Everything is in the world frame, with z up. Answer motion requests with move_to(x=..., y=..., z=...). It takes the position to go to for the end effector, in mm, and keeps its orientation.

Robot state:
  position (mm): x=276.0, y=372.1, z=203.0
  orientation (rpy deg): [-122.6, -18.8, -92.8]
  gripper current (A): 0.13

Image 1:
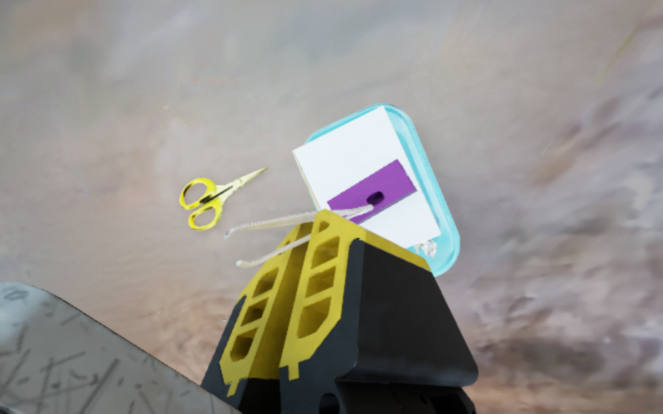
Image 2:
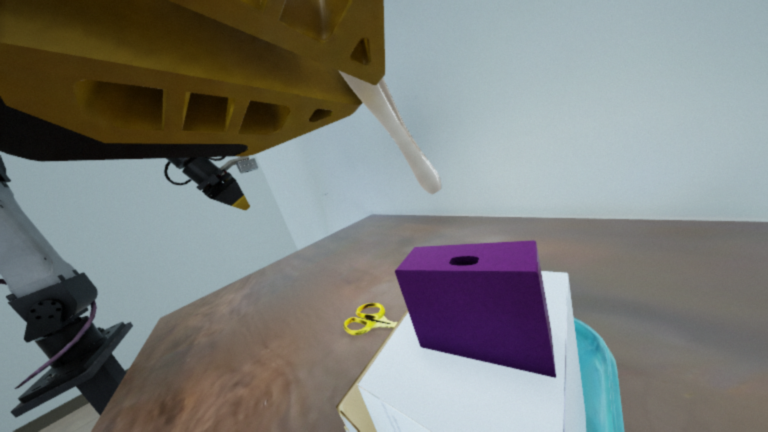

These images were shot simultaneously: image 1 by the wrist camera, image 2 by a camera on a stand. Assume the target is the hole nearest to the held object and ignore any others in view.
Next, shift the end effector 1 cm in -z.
move_to(x=276.0, y=372.1, z=193.0)
